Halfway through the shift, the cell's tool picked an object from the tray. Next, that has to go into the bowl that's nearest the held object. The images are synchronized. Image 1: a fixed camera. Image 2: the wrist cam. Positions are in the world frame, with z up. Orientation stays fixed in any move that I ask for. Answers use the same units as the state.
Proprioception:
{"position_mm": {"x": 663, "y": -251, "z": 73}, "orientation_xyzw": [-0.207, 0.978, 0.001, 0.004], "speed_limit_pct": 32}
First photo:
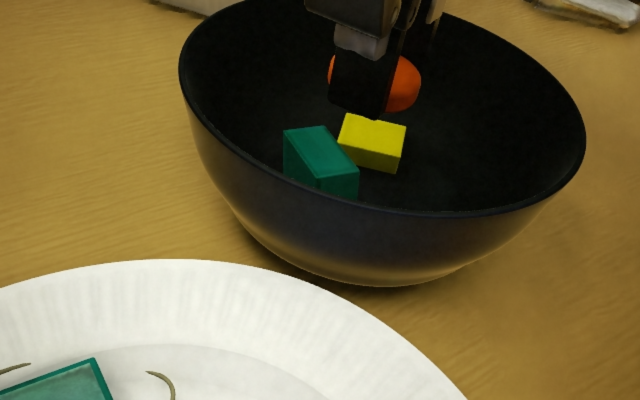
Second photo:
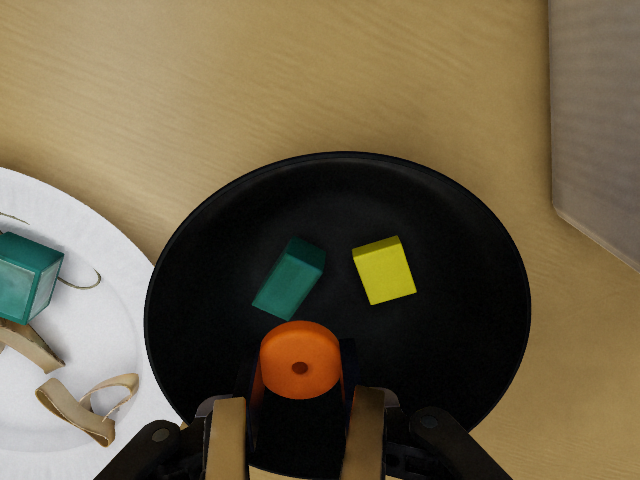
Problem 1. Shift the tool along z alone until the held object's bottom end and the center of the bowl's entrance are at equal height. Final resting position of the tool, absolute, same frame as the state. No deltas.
{"x": 663, "y": -251, "z": 70}
